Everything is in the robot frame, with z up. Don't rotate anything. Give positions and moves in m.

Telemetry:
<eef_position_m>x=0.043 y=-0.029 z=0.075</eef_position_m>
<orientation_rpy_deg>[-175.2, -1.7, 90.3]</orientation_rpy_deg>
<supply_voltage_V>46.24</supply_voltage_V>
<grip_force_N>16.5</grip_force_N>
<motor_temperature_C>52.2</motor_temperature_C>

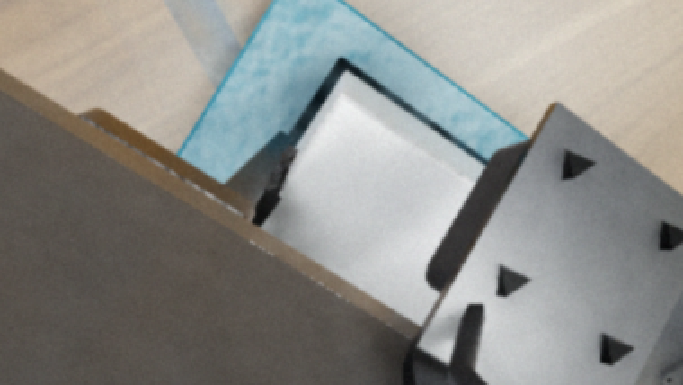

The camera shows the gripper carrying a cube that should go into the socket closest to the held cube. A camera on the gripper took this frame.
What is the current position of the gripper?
x=0.043 y=-0.029 z=0.075
